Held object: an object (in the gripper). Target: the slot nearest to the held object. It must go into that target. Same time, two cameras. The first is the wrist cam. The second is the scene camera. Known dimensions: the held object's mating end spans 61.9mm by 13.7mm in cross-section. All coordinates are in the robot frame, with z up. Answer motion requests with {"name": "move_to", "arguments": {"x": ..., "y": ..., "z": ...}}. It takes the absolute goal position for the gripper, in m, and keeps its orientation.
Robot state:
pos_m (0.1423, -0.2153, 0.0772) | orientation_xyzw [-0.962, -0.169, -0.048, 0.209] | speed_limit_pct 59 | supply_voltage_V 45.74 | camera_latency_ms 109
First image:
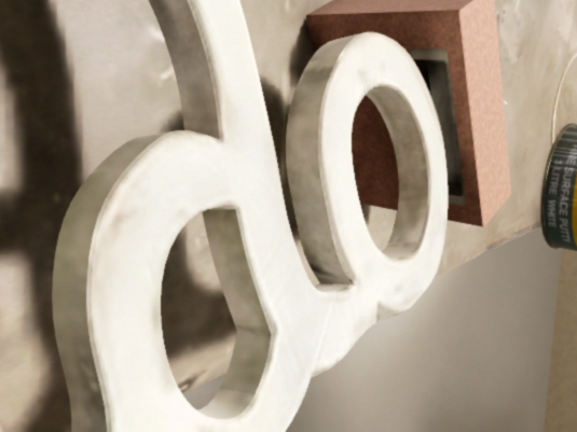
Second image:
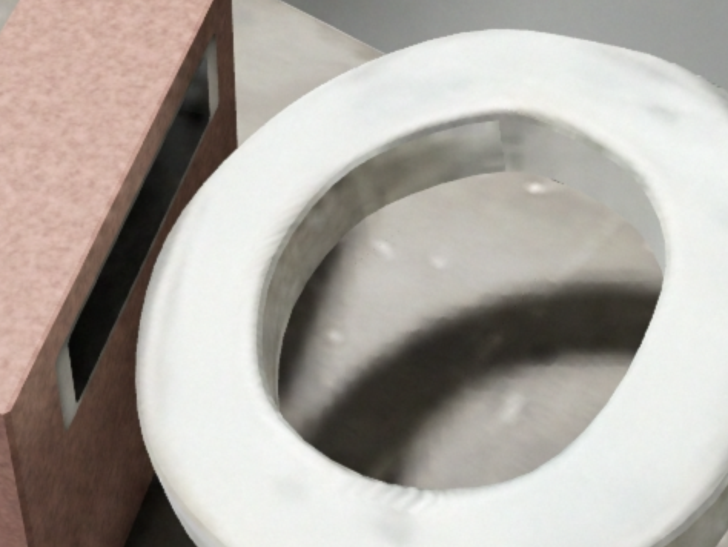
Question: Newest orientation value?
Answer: [-0.962, -0.169, -0.048, 0.209]

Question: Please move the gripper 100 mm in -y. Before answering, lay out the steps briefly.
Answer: Now at (0.1423, -0.2153, 0.0772)
Move by (0.0000, -0.1000, 0.0000)
x: 0.1423 + 0.0000 = 0.1423
y: -0.2153 - 0.1000 = -0.3153
z: 0.0772 + 0.0000 = 0.0772
=> {"name": "move_to", "arguments": {"x": 0.1423, "y": -0.3153, "z": 0.0772}}
